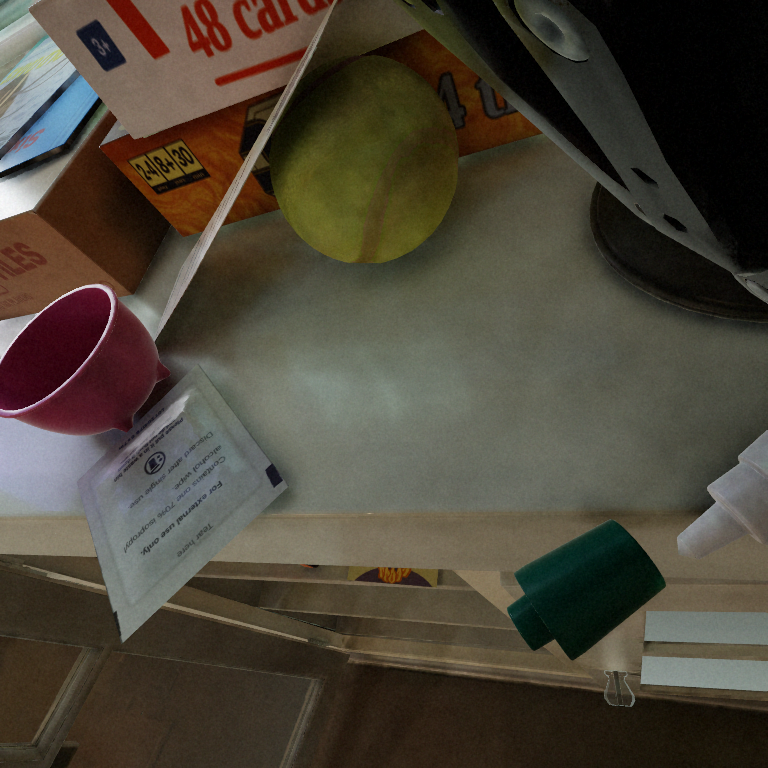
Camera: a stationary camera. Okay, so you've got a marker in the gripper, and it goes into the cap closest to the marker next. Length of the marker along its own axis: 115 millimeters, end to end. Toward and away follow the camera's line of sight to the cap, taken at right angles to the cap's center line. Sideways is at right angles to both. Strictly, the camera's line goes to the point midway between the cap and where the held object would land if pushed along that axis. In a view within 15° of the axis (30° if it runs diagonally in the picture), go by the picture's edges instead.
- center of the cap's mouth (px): (637, 551)
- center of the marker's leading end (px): (678, 554)
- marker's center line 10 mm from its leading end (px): (724, 522)
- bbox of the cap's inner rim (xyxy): [613, 522, 662, 581]
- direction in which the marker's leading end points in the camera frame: [-0.72, 0.66, 0.22]
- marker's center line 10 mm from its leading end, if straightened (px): (723, 524)
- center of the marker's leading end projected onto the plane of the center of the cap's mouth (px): (655, 569)
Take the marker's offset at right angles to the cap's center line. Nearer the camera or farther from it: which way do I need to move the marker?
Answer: Farther from it.
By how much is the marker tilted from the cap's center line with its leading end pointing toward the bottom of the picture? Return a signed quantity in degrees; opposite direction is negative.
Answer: 1
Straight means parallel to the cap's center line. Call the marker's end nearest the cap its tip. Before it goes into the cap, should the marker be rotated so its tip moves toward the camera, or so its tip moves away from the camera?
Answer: It should be rotated so its tip moves toward the camera.
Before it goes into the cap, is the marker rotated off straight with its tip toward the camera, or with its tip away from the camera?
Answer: It's rotated with its tip away from the camera.
